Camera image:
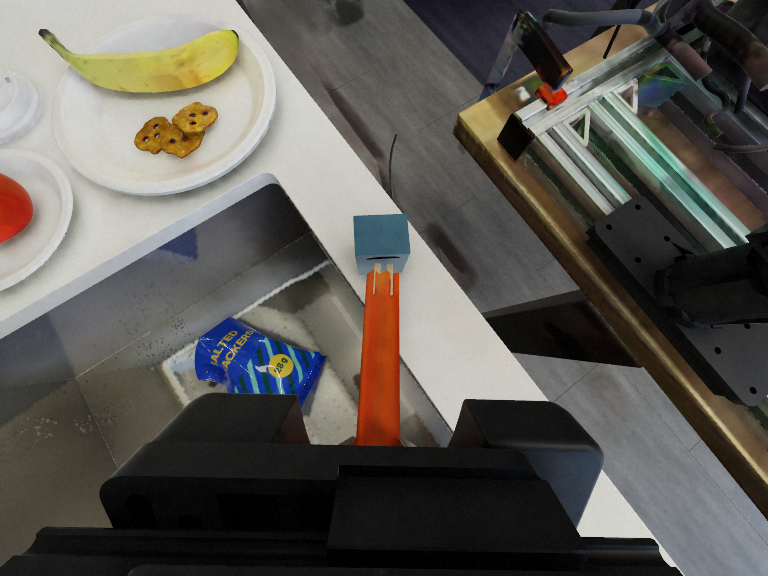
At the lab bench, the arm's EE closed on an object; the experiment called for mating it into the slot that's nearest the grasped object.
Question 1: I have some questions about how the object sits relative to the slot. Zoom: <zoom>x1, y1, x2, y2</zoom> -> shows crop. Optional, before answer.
<zoom>300, 220, 480, 400</zoom>
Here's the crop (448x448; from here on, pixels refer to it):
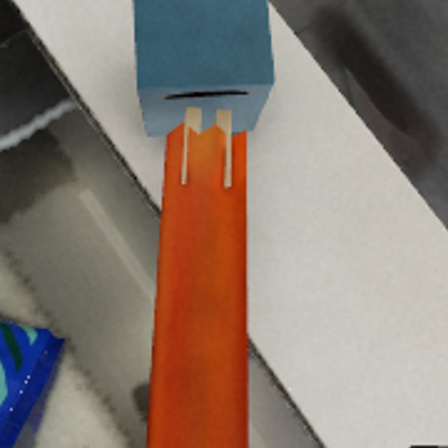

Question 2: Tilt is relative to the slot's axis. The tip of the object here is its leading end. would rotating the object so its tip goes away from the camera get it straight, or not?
no

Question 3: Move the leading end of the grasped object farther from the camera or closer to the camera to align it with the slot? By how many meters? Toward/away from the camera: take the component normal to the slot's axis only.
Unclear from this view: probably between 0.0090 m closer and 0.0020 m farther. A closer look or another angle would help.

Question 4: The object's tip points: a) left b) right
b

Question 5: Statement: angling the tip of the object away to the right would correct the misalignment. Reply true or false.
false
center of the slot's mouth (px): [206, 94]
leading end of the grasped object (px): [208, 111]
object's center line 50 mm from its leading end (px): [203, 257]
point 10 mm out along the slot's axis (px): [208, 124]
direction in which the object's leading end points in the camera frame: [0.03, -0.88, 0.47]
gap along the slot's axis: 0.0046 m
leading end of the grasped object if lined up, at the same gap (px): [207, 107]
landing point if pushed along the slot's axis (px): [207, 97]
